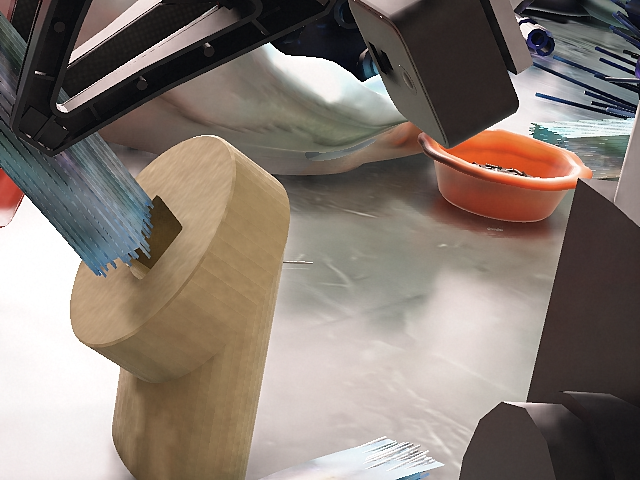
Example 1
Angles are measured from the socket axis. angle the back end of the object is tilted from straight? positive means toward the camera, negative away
+2°
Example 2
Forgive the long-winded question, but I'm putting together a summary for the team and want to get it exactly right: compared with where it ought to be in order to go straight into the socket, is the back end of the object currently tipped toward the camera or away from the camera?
Toward
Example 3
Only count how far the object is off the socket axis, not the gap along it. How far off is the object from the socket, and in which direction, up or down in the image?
4.7 mm down
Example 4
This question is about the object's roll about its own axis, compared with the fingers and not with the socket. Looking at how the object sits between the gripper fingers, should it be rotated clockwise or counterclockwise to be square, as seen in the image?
Counterclockwise
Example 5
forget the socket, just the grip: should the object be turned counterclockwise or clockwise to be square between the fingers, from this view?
counterclockwise
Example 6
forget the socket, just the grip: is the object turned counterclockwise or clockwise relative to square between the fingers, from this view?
clockwise
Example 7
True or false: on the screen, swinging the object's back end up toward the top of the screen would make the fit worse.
True
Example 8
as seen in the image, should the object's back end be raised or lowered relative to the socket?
it should be lowered.
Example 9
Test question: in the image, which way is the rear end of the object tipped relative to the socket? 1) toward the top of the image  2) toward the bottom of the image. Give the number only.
1
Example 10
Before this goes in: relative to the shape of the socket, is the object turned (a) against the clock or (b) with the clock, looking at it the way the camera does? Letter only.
b
